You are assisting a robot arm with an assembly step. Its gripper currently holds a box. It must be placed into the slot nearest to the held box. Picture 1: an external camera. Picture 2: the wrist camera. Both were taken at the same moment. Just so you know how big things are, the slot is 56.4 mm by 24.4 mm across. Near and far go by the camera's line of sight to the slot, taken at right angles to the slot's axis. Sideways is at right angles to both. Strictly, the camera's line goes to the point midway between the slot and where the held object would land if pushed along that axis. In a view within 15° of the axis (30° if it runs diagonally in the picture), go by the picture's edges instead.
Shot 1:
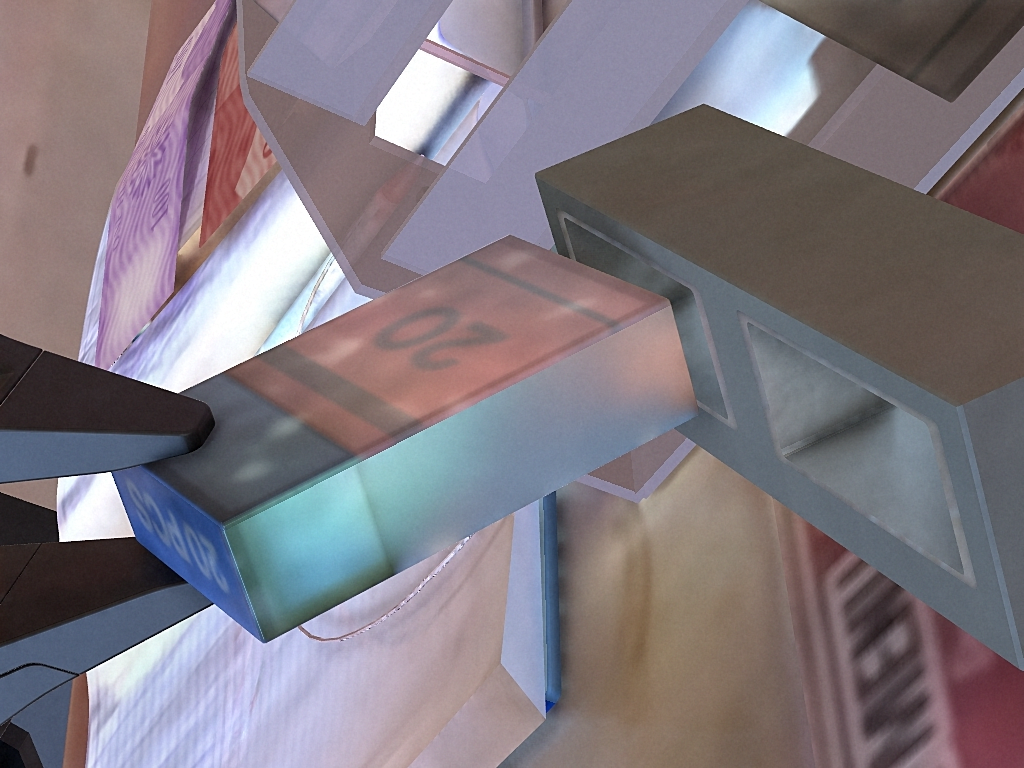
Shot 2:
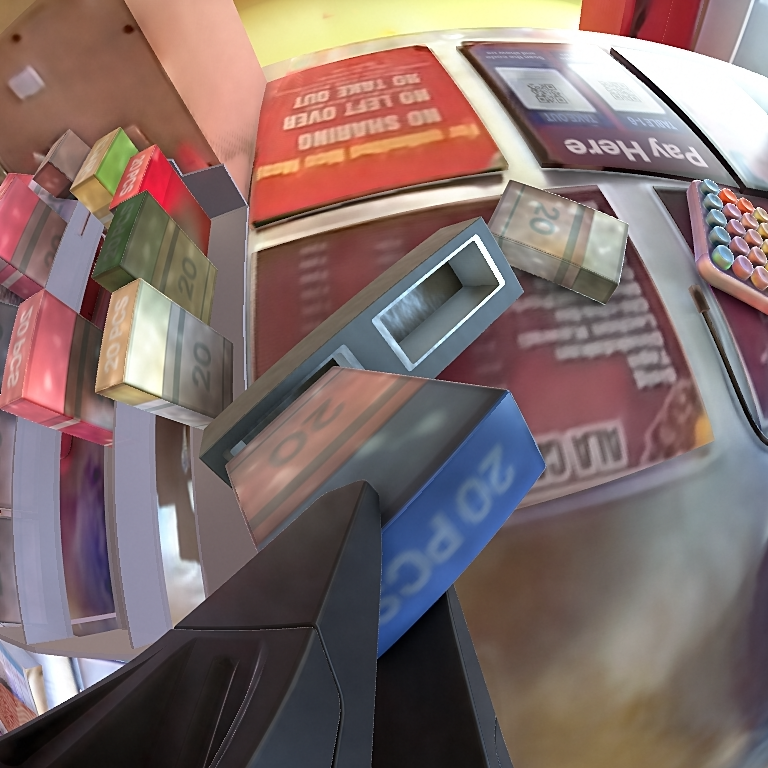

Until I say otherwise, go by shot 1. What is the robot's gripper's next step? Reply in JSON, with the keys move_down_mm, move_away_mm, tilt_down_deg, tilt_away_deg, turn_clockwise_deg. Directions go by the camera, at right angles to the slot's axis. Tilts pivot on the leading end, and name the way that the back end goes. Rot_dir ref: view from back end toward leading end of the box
{"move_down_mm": 1.8, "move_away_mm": -3.9, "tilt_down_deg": -3, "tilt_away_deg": 8, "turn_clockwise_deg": -2}
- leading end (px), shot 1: (601, 320)
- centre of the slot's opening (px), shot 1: (642, 314)
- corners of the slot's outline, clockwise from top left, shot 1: (562, 216), (692, 290), (729, 421), (598, 334)
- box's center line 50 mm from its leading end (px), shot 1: (358, 442)
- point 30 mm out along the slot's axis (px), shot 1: (489, 380)
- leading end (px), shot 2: (299, 436)
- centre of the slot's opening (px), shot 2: (304, 424)
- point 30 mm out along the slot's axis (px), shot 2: (323, 452)
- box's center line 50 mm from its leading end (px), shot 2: (356, 479)
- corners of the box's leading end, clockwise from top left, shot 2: (223, 466), (334, 364), (368, 409), (266, 507)
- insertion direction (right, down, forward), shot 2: [-0.38, -0.19, 0.91]
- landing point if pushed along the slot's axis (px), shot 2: (296, 431)
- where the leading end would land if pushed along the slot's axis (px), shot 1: (632, 307)
